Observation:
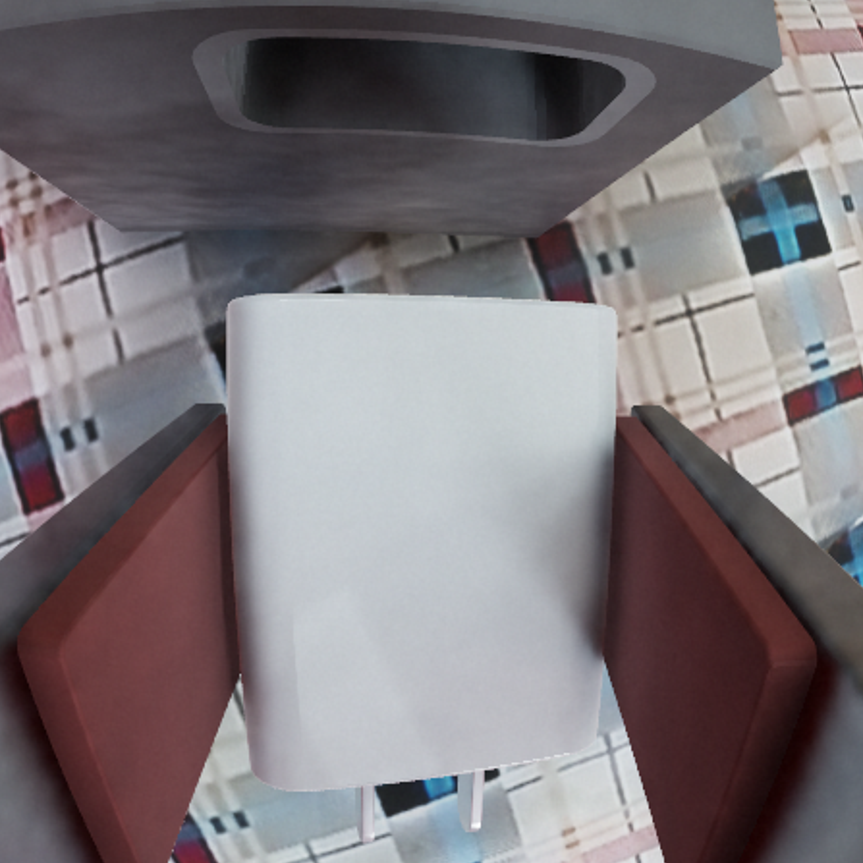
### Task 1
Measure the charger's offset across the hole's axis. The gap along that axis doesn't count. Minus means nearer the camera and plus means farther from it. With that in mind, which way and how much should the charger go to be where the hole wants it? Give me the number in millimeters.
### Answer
-2.5 mm
